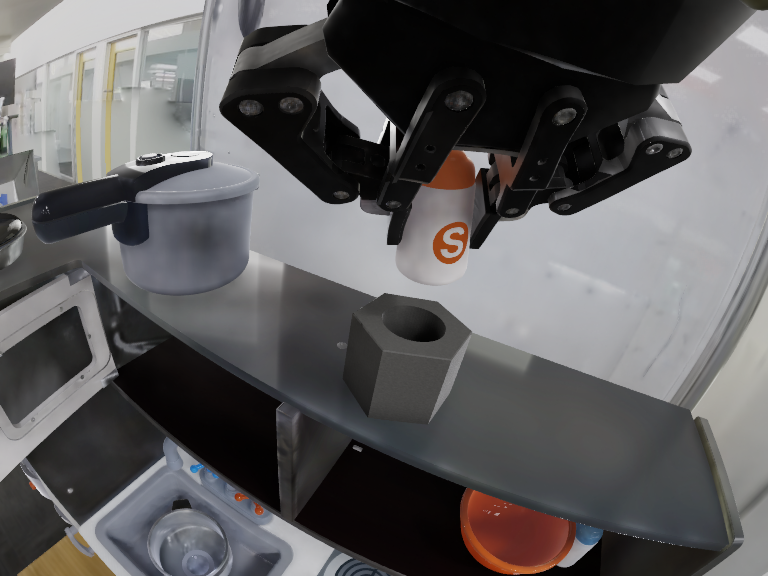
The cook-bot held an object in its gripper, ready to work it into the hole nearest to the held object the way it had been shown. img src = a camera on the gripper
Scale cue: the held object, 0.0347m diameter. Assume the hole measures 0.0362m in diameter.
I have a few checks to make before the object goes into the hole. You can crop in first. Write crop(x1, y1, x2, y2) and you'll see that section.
crop(280, 160, 560, 440)
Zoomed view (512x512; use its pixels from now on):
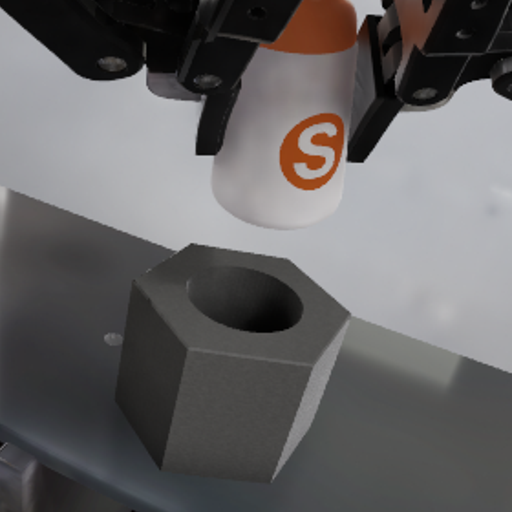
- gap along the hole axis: 37 mm
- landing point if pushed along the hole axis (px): (245, 312)
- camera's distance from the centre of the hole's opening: 20.3 cm
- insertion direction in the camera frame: [-0.17, 0.88, 0.45]
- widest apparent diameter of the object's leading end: 124 px
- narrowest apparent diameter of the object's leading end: 69 px
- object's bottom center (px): (275, 196)
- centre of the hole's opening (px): (245, 297)

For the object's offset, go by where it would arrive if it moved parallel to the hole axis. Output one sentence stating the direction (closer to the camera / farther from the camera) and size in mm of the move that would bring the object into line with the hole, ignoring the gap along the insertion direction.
Move it 8 mm farther from the camera.

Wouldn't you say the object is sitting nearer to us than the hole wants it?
Yes

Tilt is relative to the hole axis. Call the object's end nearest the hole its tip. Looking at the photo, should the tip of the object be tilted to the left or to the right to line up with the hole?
To the left.

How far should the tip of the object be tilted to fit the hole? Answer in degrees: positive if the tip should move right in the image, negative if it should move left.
-6°
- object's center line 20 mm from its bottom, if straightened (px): (292, 125)

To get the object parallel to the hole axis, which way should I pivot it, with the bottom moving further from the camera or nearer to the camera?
nearer

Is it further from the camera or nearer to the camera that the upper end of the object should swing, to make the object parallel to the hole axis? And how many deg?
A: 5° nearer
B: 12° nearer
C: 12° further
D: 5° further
C
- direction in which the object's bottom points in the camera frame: [-0.03, 0.79, 0.61]
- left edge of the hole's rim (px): (187, 282)
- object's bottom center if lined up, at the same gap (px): (274, 184)
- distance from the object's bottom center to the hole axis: 8 mm
